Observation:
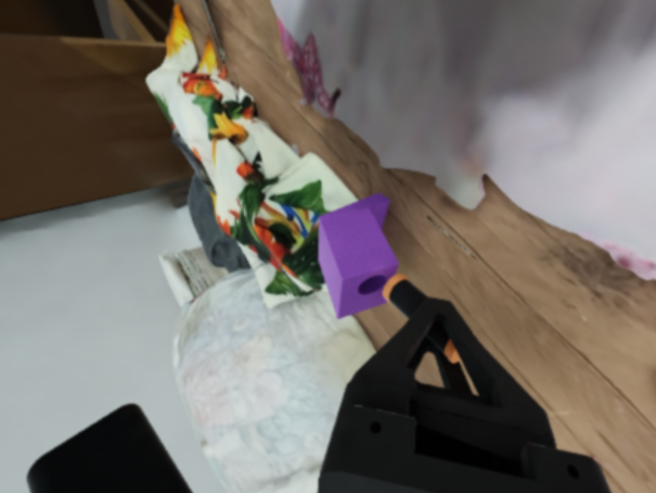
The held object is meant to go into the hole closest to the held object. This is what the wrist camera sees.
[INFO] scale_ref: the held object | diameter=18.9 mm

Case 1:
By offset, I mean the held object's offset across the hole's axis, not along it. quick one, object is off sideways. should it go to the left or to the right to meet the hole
to the left

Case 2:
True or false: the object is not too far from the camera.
False

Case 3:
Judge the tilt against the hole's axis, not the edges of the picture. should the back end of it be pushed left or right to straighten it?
left

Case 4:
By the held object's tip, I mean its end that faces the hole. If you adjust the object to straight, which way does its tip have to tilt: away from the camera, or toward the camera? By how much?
Toward the camera, 8 degrees
